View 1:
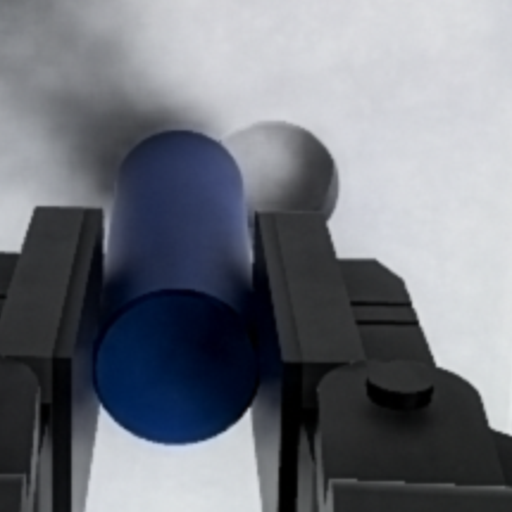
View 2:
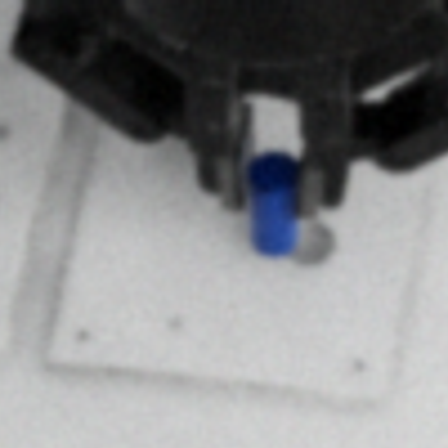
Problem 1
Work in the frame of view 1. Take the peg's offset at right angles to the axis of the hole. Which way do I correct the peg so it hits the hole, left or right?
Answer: right
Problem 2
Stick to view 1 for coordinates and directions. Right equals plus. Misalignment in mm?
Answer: -11 mm
